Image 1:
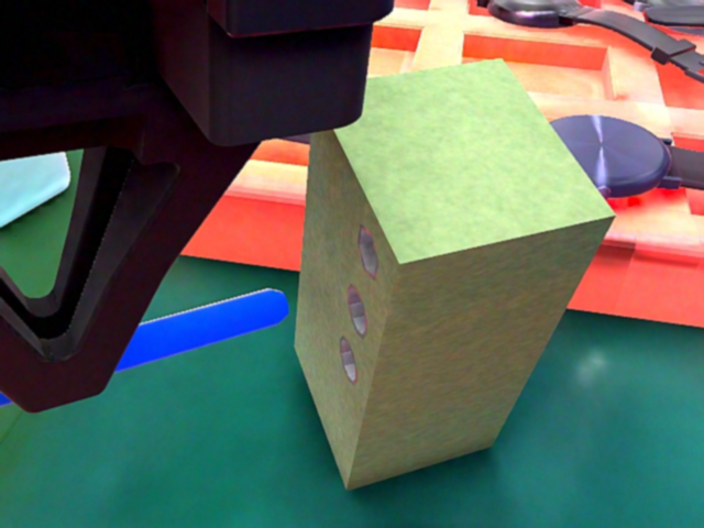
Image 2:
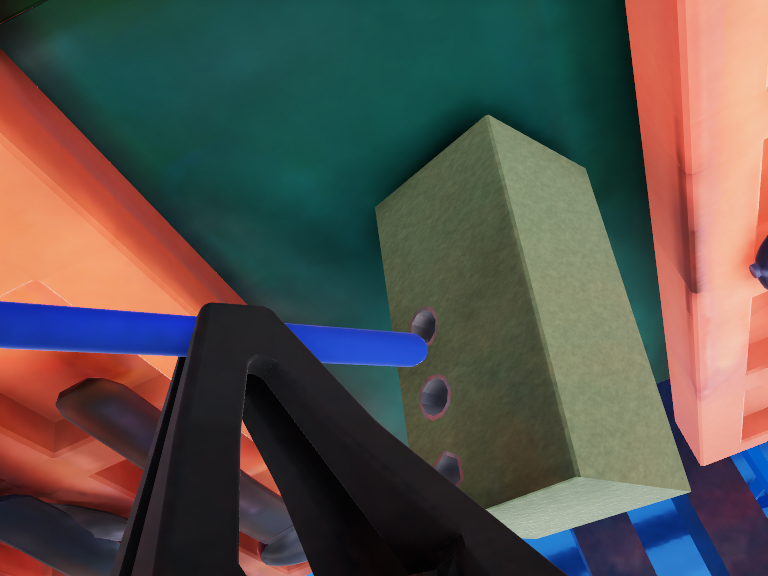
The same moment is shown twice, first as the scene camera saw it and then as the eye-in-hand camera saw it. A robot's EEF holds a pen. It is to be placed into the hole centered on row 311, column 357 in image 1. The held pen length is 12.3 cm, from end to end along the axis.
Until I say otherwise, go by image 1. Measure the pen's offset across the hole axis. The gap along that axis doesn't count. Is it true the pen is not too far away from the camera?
No
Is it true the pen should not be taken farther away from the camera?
Yes
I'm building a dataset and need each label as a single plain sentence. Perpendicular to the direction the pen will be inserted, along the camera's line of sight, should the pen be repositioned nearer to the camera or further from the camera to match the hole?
It should be repositioned nearer to the camera.
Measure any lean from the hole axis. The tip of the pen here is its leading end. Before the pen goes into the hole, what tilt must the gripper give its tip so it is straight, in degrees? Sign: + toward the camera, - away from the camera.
+8°
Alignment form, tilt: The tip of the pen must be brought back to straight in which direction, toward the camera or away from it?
The tip must be brought back 8° toward the camera.
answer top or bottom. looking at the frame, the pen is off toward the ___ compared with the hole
top
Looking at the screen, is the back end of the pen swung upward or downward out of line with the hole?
downward
